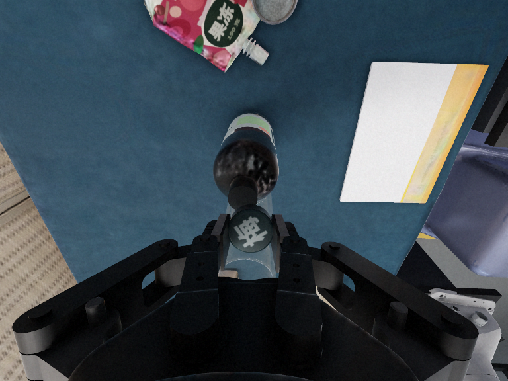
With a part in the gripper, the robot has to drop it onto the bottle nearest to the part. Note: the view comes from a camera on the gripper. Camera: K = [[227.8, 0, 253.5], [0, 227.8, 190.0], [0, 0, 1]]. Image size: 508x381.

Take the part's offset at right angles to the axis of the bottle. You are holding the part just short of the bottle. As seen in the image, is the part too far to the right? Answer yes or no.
Yes
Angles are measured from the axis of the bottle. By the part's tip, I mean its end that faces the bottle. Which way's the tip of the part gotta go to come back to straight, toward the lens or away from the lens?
Toward
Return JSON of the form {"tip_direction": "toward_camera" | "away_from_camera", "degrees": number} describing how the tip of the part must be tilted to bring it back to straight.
{"tip_direction": "toward_camera", "degrees": 21}
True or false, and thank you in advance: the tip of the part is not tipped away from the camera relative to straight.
False
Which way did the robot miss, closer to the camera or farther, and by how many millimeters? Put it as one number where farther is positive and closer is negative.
+3.3 mm
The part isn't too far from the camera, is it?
Yes, it is.
